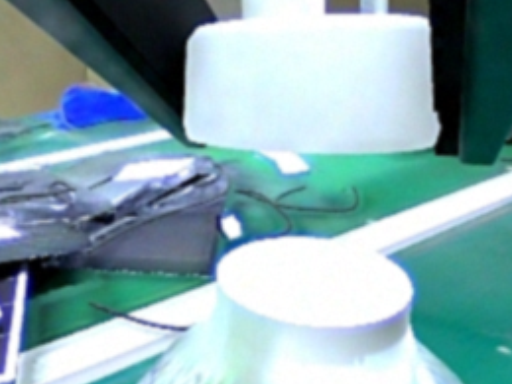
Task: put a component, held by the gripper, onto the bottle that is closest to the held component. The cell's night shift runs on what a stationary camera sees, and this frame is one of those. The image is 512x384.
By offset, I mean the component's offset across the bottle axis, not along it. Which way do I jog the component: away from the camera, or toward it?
away

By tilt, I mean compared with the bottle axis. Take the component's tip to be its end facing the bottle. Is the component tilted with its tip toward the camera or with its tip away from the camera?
It's tilted 8° with its tip toward the camera.

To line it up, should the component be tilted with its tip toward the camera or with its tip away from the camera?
Tilt it 8° with its tip away from the camera.

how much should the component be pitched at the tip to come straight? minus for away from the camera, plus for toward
-8°

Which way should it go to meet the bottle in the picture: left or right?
Right

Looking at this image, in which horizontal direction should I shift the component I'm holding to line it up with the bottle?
To the right.
